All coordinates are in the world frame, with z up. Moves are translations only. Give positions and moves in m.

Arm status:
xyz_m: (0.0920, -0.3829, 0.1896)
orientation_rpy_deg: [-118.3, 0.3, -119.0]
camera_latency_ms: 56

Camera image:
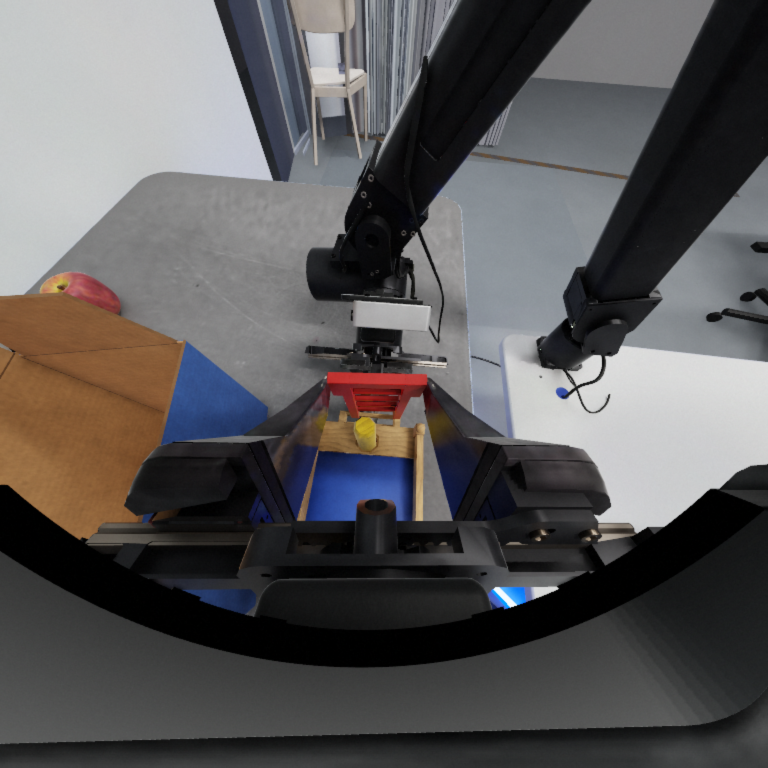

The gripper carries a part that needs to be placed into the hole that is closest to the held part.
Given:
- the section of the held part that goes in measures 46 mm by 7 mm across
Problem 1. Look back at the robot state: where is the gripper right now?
(0.0920, -0.3829, 0.1896)
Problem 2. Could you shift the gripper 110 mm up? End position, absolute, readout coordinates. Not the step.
(0.0920, -0.3829, 0.2996)
